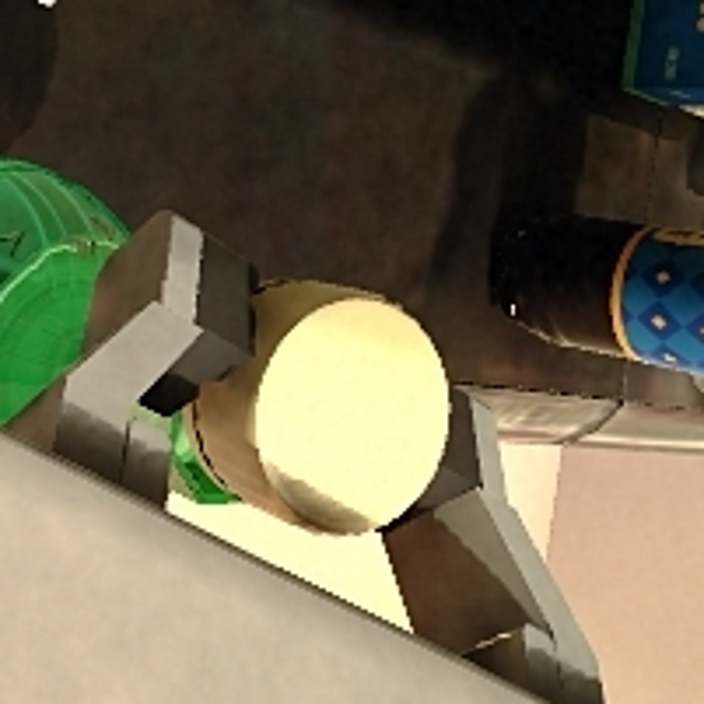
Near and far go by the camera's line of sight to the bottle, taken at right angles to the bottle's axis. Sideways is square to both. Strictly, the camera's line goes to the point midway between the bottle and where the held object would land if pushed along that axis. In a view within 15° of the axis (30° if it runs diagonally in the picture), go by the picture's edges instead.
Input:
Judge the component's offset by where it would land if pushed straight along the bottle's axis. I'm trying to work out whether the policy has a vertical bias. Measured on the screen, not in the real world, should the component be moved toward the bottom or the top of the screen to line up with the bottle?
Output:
Bottom
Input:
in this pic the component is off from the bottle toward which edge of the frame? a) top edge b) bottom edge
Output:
a
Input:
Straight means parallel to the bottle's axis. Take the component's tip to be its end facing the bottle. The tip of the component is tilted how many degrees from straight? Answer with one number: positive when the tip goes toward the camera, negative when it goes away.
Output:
-13°
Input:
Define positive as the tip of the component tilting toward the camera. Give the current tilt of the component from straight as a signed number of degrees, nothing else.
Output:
-13
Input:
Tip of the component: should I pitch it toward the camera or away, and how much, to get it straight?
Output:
Toward, 13°
